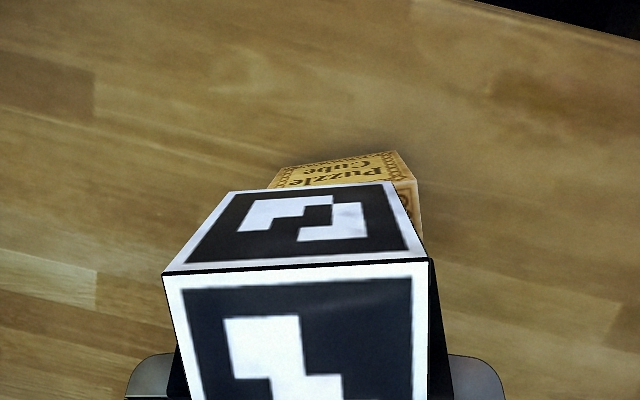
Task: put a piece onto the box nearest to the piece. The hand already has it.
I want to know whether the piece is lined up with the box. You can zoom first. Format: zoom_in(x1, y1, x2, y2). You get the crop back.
zoom_in(130, 20, 510, 400)
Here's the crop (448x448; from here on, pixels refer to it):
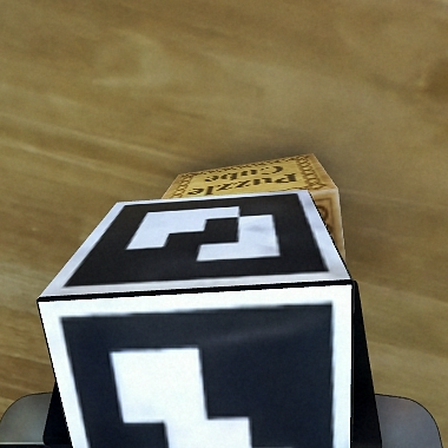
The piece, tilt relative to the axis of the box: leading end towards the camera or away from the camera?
Towards
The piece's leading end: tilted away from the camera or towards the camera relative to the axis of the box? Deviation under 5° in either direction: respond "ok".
ok
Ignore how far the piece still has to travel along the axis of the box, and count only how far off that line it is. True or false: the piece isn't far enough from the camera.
True
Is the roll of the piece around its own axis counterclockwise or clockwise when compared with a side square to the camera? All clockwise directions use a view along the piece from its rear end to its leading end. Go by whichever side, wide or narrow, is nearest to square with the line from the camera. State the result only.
Counterclockwise
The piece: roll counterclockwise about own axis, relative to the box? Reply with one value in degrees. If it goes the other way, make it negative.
-5.3
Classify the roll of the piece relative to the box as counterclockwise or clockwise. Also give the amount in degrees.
Clockwise, 5.3°
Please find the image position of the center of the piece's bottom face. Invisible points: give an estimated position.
(219, 282)
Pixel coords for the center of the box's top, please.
(255, 290)
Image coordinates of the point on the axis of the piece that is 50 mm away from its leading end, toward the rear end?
(208, 399)
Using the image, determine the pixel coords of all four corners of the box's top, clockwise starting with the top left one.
(145, 216), (339, 187), (357, 360), (183, 378)
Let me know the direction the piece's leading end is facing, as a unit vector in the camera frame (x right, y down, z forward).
[0.03, -0.33, 0.94]
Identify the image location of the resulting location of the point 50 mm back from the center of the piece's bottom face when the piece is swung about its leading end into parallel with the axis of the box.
(200, 392)
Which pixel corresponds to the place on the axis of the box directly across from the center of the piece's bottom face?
(255, 297)
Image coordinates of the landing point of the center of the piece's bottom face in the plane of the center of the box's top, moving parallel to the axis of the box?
(220, 276)
